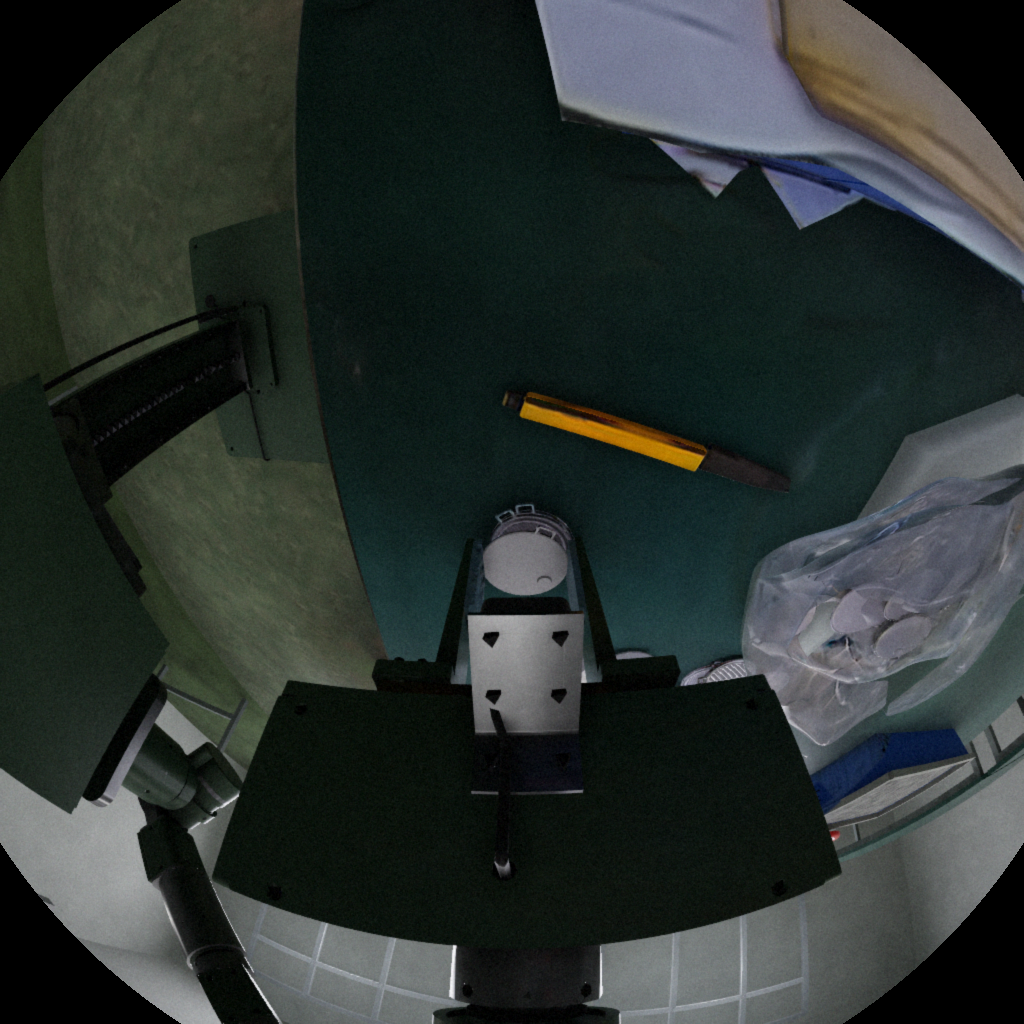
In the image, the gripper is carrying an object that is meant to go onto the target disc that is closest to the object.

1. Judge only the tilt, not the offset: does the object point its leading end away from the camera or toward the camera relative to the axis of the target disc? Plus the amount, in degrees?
1 degree toward

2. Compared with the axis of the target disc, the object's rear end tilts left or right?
right

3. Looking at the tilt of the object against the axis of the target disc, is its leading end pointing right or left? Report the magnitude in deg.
5 degrees left
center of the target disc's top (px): (528, 545)
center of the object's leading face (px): (526, 560)
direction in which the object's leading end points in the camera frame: [0.04, -0.59, 0.80]
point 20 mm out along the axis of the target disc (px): (524, 573)
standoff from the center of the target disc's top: 11.4 mm
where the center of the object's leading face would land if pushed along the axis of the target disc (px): (528, 545)
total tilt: 5 degrees
